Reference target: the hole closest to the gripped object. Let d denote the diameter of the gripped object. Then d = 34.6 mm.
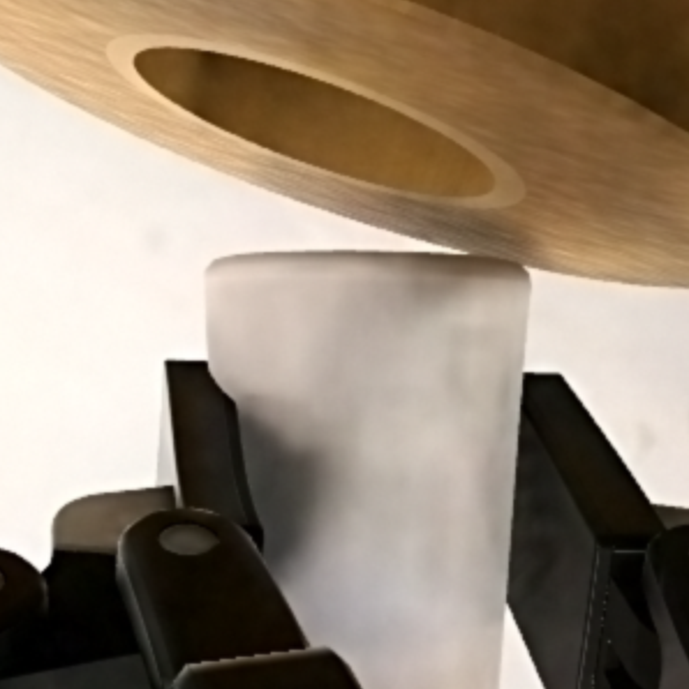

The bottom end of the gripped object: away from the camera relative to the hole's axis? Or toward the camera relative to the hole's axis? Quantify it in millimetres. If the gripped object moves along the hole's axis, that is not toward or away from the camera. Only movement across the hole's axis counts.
23.0 mm away

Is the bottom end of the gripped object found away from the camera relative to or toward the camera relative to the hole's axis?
away

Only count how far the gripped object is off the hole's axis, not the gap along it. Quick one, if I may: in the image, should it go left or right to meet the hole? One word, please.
left

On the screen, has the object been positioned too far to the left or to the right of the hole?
It has been positioned too far to the right.

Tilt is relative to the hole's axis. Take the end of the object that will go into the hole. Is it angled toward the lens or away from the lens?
Toward the lens

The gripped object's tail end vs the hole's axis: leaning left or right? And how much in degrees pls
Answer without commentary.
19 degrees right

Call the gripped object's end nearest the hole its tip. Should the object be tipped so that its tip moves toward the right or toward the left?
Its tip should move toward the right.
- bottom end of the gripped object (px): (363, 260)
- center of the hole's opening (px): (309, 126)
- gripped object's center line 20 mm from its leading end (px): (360, 446)
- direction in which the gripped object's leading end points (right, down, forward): [0.02, -1.00, 0.04]
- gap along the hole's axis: 6.8 mm
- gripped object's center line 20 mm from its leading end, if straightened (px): (299, 433)
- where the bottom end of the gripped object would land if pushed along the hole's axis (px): (385, 201)
